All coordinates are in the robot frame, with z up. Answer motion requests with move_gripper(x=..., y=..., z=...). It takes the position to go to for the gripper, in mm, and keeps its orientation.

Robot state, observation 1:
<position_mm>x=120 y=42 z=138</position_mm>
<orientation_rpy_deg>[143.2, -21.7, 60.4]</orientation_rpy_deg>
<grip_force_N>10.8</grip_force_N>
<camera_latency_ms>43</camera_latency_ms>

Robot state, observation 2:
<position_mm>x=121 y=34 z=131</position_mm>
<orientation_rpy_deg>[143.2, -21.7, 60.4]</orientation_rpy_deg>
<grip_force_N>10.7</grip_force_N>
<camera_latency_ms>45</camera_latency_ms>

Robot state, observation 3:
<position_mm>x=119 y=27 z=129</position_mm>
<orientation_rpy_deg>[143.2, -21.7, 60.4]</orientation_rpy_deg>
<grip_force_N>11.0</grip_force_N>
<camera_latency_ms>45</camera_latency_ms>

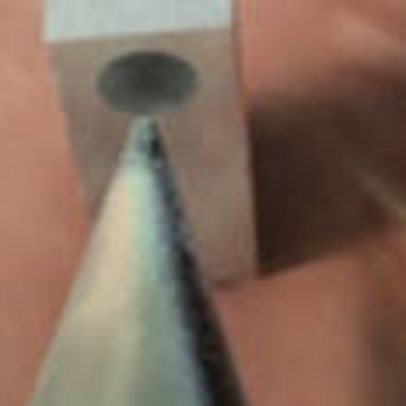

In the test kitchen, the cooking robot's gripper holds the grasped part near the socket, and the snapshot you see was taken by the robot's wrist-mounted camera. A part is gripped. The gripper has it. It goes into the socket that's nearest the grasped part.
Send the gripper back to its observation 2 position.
move_gripper(x=121, y=34, z=131)
